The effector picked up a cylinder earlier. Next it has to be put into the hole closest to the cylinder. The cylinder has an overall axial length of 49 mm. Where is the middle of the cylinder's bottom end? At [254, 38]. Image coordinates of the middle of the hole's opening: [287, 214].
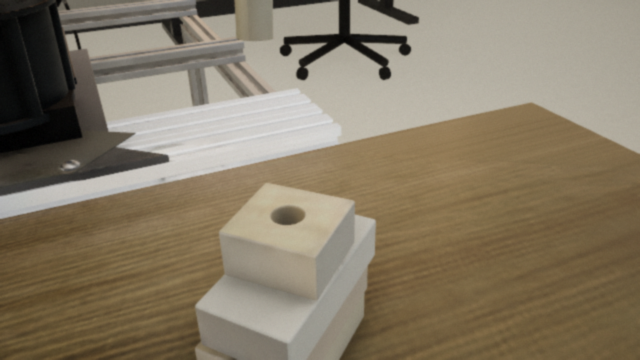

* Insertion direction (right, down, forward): [0.02, 0.87, 0.50]

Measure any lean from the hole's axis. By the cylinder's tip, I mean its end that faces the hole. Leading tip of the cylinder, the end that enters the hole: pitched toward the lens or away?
Toward the lens

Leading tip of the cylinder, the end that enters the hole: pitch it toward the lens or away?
Away
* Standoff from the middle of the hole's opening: 51.3 mm
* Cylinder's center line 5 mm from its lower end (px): [254, 16]
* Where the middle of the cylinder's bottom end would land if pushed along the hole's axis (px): [269, 218]
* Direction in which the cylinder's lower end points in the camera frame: [-0.01, 0.92, 0.39]

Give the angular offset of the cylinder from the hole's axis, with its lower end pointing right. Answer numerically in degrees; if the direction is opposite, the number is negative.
-3

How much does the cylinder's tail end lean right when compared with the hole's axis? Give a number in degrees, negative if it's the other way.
3
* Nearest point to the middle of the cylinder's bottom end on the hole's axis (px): [276, 35]
